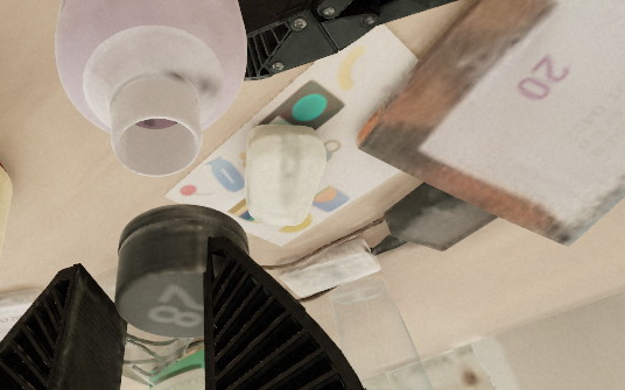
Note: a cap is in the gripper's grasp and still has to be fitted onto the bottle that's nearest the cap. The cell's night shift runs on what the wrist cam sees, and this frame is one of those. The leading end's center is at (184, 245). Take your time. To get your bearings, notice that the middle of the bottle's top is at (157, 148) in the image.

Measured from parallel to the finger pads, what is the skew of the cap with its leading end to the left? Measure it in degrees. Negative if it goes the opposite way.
0

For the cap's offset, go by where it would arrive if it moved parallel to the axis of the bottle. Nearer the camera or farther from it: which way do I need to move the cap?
Nearer the camera.

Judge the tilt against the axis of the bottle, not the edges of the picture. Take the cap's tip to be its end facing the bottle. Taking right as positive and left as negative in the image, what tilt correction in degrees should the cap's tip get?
-5°

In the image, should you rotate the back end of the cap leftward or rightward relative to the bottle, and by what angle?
Rightward, 5°

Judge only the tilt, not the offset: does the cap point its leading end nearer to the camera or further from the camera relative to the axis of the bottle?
further

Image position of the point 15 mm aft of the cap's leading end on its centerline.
(183, 300)

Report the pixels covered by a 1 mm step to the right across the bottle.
3.6

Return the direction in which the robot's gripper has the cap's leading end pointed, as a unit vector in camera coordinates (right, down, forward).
[-0.01, -0.74, 0.67]

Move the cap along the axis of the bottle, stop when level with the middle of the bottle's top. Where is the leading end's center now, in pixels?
(176, 152)
